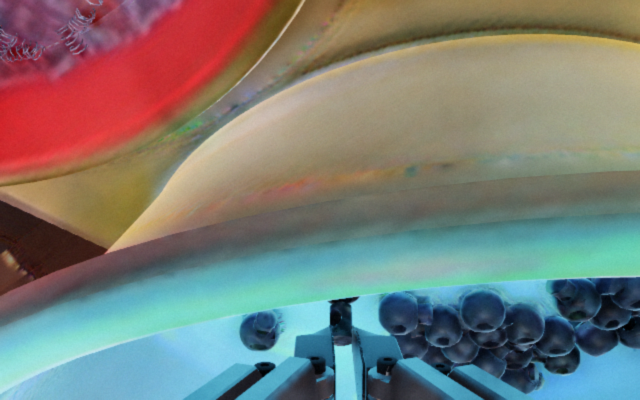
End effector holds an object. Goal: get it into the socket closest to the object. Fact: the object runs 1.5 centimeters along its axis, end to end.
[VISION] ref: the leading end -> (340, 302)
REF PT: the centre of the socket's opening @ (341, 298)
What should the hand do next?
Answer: It's lined up and straight, so guide it straight in.
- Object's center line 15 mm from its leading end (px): (341, 339)
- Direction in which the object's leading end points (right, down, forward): [0.00, -0.80, 0.59]
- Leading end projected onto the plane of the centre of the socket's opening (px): (340, 298)
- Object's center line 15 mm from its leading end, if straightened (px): (341, 339)
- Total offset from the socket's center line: 0 mm
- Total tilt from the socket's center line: 1 degree
